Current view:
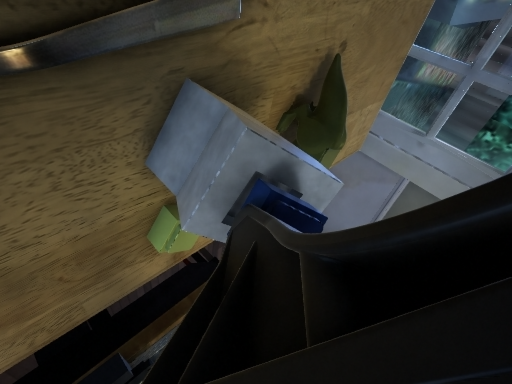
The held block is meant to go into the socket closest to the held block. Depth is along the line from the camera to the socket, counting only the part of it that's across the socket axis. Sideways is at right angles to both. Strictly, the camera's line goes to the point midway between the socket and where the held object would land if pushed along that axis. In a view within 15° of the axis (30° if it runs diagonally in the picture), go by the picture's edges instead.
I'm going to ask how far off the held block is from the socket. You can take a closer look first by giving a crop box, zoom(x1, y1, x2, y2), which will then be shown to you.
zoom(190, 140, 360, 310)
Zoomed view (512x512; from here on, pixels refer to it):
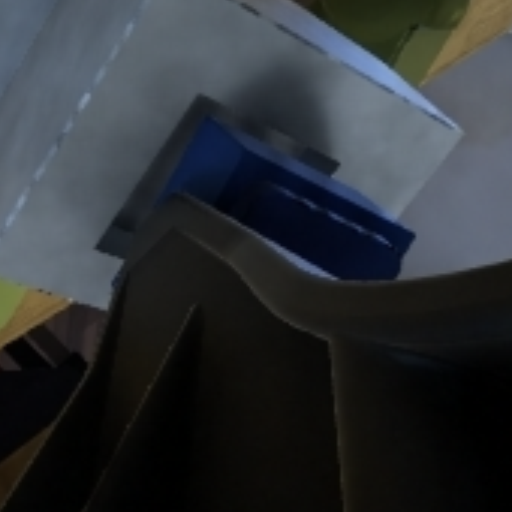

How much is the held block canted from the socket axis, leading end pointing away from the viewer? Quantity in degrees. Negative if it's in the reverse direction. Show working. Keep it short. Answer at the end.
Leading end at (238, 237)
10 mm back along its center line: (259, 262)
If it were straight, that would be at (261, 275)
The difference has a component of 10.6 px toward the viewer
At about 4.56 px/mm, that's 10.6 / 4.56 = 2.3 mm
Its tail end leans asin(2.3 / 10) = 13° that way, so its leading end points away from the viewer
Answer: 13

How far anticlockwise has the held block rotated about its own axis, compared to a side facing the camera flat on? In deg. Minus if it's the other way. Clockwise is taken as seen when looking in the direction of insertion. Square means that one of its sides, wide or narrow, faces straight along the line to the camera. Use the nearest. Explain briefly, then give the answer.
Across its leading end, its midline runs from (192, 318) to (286, 154)
Square to the camera, that would run from (164, 299) to (312, 176)
So it's rolled about 23° anticlockwise
Answer: 23
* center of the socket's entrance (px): (220, 205)
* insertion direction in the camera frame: [-0.32, -0.51, 0.80]
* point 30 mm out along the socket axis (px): (290, 319)
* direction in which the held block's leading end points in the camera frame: [-0.27, -0.30, 0.92]
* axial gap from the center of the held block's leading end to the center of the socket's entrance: 8.8 mm
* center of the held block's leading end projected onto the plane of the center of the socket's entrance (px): (220, 208)
